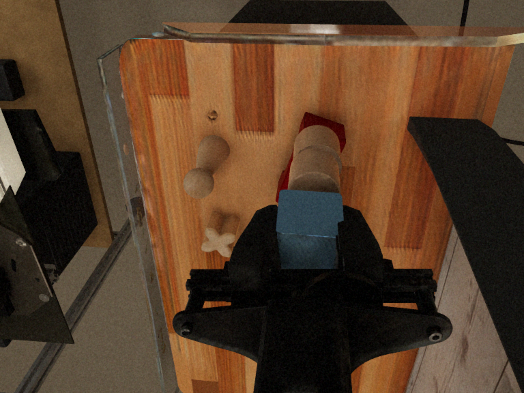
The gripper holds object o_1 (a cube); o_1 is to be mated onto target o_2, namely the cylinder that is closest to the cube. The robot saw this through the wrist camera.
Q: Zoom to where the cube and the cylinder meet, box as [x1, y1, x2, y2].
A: [260, 150, 380, 270]
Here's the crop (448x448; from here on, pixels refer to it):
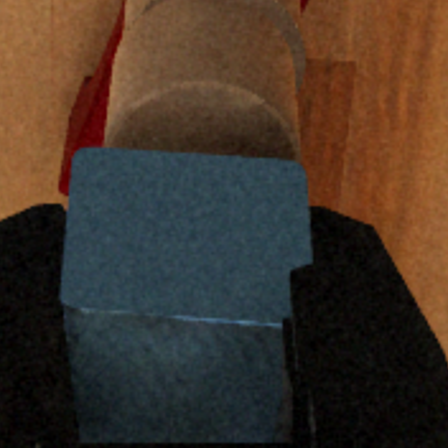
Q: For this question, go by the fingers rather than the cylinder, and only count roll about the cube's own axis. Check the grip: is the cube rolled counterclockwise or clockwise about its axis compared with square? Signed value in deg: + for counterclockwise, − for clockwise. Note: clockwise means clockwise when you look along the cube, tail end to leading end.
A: -7
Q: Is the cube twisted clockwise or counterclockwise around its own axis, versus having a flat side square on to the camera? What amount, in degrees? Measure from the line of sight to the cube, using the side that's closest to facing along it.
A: 4 deg clockwise
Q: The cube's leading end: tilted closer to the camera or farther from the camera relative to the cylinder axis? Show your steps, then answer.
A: Leading end at [179, 230]
20 mm back along its center line: [178, 342]
If it were straight, that would be at [175, 319]
The difference has a component of 25.0 px farther from the camera
At about 6.32 px/mm, that's 25.0 / 6.32 = 4.0 mm
Its tail end leans asin(4.0 / 20) = 12° that way, so its leading end points closer to the camera
Final answer: Closer
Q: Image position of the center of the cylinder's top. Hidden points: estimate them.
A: [200, 170]
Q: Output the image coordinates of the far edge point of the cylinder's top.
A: [198, 251]
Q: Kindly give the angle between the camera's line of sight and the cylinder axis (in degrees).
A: 32
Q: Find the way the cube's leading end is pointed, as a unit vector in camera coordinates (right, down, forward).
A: [0.08, -0.68, 0.72]
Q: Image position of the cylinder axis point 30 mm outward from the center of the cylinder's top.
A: [198, 292]
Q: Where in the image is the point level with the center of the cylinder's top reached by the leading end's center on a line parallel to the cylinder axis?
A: [181, 169]
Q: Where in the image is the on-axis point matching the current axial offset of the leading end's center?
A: [199, 231]
